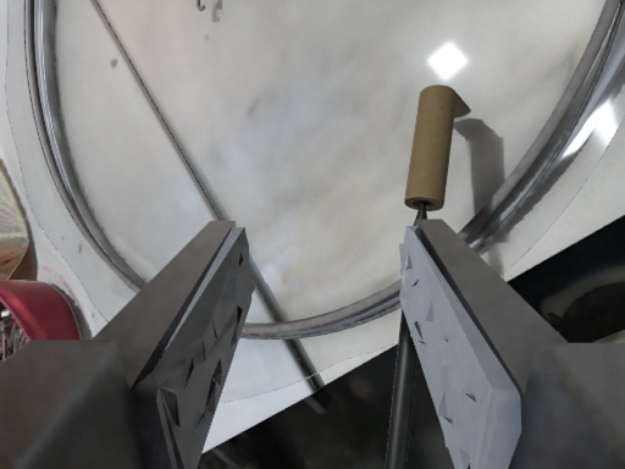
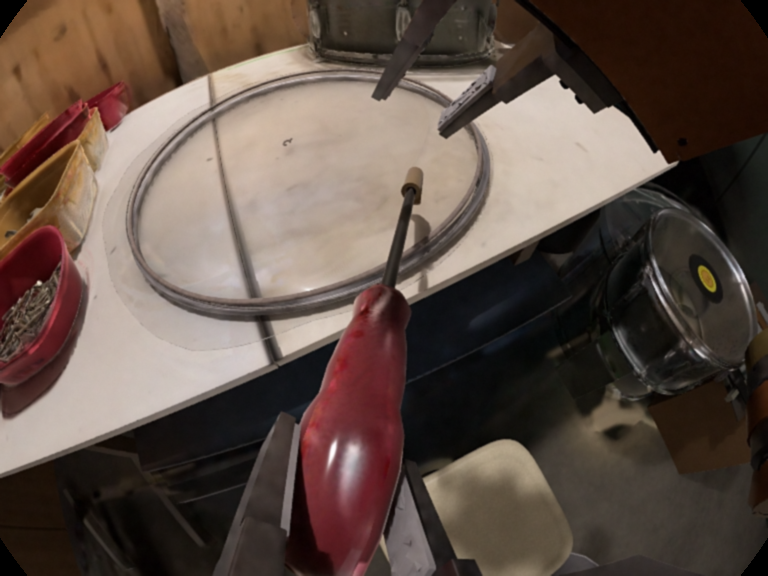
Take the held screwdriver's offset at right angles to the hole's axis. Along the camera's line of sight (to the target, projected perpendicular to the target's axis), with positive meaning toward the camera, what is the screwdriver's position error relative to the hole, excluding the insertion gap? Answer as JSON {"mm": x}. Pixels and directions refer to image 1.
{"mm": 2.0}

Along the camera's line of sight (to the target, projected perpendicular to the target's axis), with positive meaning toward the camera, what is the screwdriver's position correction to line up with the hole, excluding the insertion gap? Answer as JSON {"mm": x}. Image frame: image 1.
{"mm": -2.0}

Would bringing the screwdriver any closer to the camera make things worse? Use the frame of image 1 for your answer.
Yes

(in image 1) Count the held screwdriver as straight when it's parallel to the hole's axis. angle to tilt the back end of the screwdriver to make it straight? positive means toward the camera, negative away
+8°

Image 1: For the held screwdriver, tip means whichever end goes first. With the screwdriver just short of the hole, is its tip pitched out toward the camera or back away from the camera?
Out toward the camera

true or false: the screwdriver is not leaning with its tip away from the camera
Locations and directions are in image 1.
true
